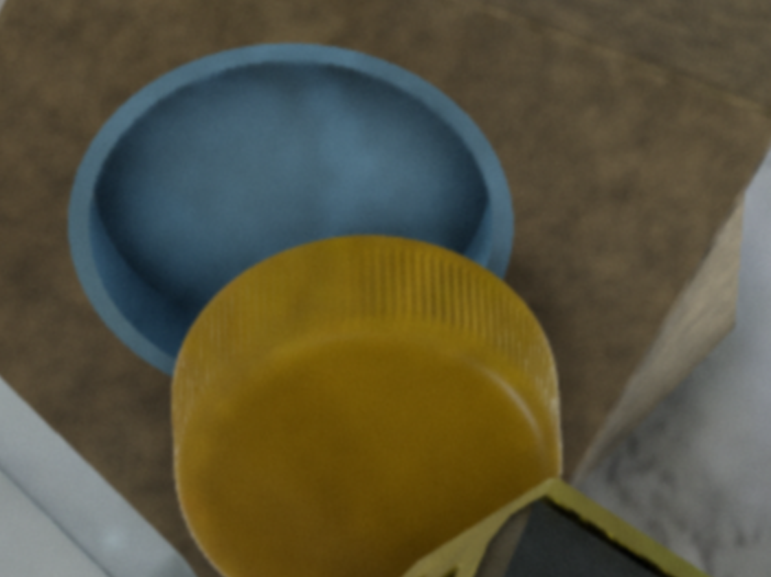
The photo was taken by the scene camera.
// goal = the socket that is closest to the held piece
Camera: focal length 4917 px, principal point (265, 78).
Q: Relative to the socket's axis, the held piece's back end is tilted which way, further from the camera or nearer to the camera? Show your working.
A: Leading end at (364, 395)
10 mm back along its center line: (368, 469)
If it were straight, that would be at (365, 475)
The difference has a component of 5.5 px nearer to the camera
At about 10.23 px/mm, that's 5.5 / 10.23 = 0.5 mm
Its back end leans asin(0.5 / 10) = 3° that way, so its leading end points further from the camera
=> Nearer
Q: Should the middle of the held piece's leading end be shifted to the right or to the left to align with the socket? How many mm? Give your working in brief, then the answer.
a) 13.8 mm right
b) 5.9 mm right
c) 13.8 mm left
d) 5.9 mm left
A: Leading end at (364, 395), socket at (290, 228)
Gap along the axis ≈ 16.8 mm
Pushed straight in, it lands at (363, 269)
Its miss has a component of 72.9 px to the right
Scale that way ≈ 12.34 px/mm
Offset = 72.9 / 12.34 = 5.9 mm
=> d
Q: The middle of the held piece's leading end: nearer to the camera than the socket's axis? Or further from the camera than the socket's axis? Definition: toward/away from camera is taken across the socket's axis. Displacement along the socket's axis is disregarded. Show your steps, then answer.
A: Leading end at (364, 395), socket at (290, 228)
Gap along the axis ≈ 16.8 mm
Pushed straight in, it lands at (363, 269)
Its miss has a component of 40.7 px further from the camera
Scale that way ≈ 9.99 px/mm
Offset = 40.7 / 9.99 = 4.1 mm
=> Further
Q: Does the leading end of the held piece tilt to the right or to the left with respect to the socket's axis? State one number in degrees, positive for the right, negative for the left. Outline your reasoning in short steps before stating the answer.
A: Leading end at (364, 395)
10 mm back along its center line: (368, 469)
If it were straight, that would be at (365, 475)
The difference has a component of 3.2 px to the right
At about 13.04 px/mm, that's 3.2 / 13.04 = 0.2 mm
Its back end leans asin(0.2 / 10) = 1° that way, so its leading end points to the left
=> -1
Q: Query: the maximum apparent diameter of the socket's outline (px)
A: 403 px
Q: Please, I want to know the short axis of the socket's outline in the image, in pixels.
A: 326 px
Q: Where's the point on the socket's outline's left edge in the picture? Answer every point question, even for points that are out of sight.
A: (88, 228)
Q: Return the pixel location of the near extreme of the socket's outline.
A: (290, 60)
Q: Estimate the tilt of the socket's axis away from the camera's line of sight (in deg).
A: 36°
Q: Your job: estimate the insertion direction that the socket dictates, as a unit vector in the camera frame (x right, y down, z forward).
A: [0.01, -0.56, 0.83]
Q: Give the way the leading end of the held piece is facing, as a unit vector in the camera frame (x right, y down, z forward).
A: [-0.01, -0.51, 0.86]
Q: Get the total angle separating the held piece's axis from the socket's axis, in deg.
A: 3°
